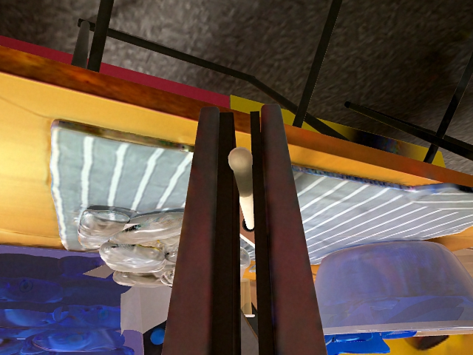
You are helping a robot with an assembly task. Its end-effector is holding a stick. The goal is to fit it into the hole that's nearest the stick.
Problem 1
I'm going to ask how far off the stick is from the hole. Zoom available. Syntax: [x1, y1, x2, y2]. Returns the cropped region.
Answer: [200, 200, 300, 300]
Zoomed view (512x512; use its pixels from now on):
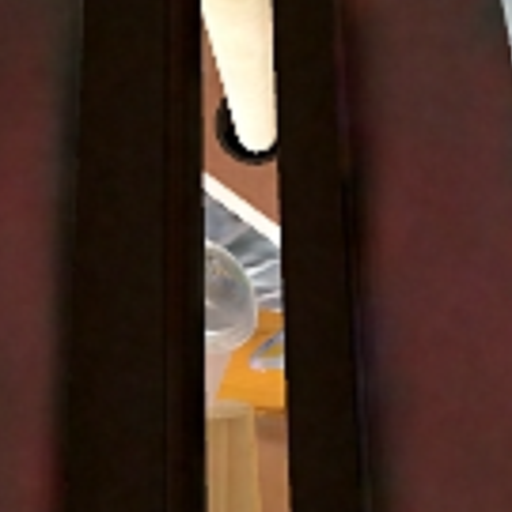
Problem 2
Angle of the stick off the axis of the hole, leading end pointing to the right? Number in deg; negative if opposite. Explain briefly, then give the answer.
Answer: Leading end at x=256, y=132
50 mm back along its center line: x=251, y=94
If it were straight, that would be at x=264, y=88
The difference has a component of 13.5 px to the left
At about 10.42 px/mm, that's 13.5 / 10.42 = 1.3 mm
Its tail end leans asin(1.3 / 50) = 1° that way, so its leading end points to the right
Answer: 1
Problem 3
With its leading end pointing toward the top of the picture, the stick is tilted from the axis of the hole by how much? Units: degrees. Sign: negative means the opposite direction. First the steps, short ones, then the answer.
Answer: Leading end at x=256, y=132
50 mm back along its center line: x=251, y=94
If it were straight, that would be at x=264, y=88
The difference has a component of 5.9 px toward the bottom of the picture
At about 10.34 px/mm, that's 5.9 / 10.34 = 0.6 mm
Its tail end leans asin(0.6 / 50) = 1° that way, so its leading end points toward the top of the picture
Answer: 1
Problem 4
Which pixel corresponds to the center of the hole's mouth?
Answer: x=255, y=123
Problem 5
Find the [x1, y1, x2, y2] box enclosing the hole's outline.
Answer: [220, 88, 291, 158]
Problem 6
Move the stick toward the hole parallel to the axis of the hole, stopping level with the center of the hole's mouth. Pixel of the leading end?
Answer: x=256, y=136
